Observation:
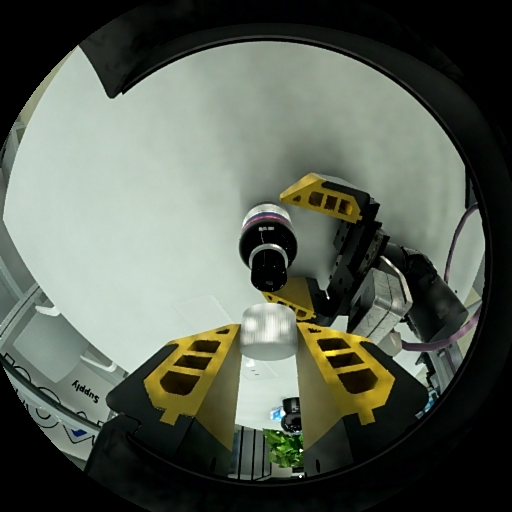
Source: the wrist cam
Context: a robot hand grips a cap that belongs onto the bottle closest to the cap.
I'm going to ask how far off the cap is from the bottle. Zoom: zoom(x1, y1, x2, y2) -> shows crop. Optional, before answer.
zoom(200, 240, 350, 390)
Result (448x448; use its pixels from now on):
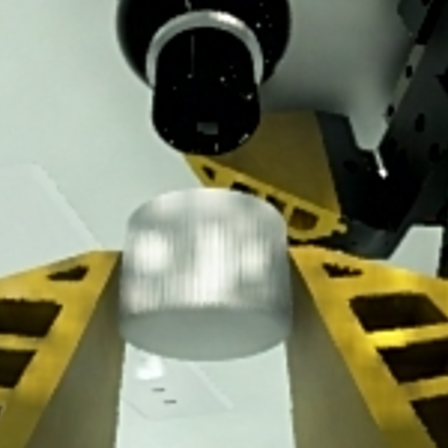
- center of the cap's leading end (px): (205, 232)
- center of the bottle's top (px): (205, 116)
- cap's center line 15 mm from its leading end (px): (205, 312)
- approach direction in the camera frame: [0.04, -0.54, 0.84]
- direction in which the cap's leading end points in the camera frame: [0.05, -0.66, 0.75]
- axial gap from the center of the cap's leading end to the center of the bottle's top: 30.9 mm
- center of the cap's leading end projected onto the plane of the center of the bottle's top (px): (204, 118)
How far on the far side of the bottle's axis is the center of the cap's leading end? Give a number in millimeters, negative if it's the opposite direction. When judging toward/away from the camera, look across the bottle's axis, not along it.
0.5
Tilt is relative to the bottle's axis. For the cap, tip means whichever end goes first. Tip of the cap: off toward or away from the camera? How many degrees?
Toward, 8°
